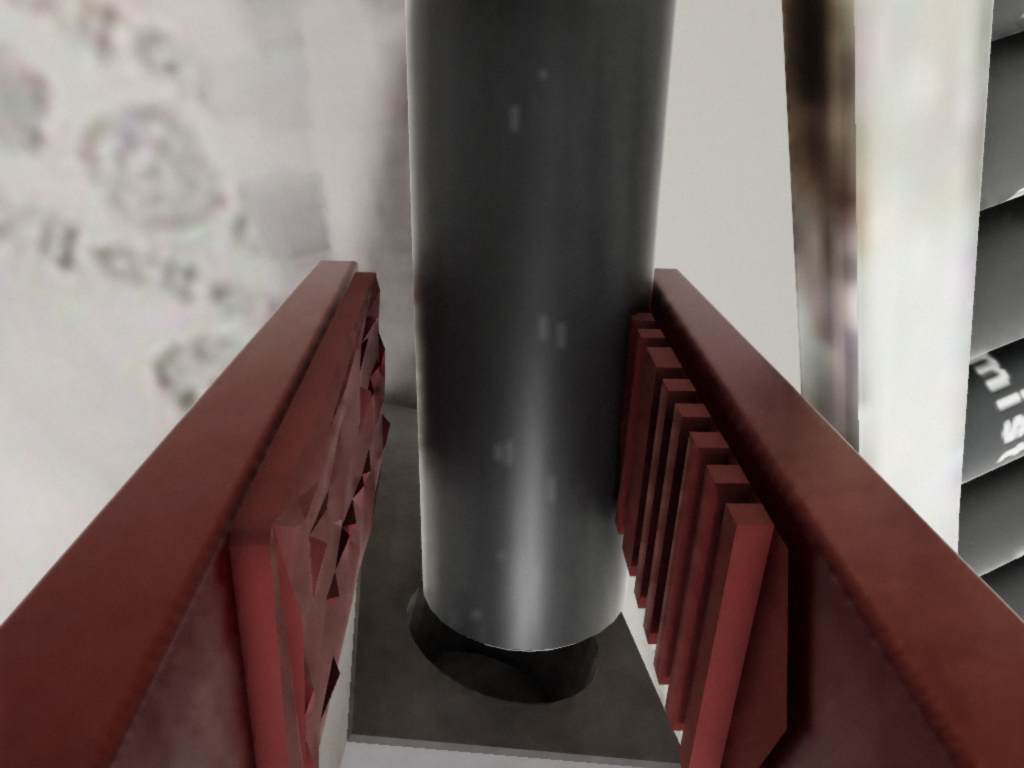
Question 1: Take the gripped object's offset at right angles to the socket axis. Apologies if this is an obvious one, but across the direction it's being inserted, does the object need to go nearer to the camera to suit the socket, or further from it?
further
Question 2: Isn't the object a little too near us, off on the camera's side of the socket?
Yes
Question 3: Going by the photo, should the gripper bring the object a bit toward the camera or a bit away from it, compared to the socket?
A bit away from the camera, 5.2 mm.
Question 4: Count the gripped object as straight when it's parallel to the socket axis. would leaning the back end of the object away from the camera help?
yes
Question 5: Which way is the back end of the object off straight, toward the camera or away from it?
Toward the camera, by 5°.
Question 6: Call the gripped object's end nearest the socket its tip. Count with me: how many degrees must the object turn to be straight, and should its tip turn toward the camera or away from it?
5 degrees, toward the camera.
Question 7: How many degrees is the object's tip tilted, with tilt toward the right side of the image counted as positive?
14°
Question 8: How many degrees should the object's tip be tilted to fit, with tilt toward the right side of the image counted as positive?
-14°
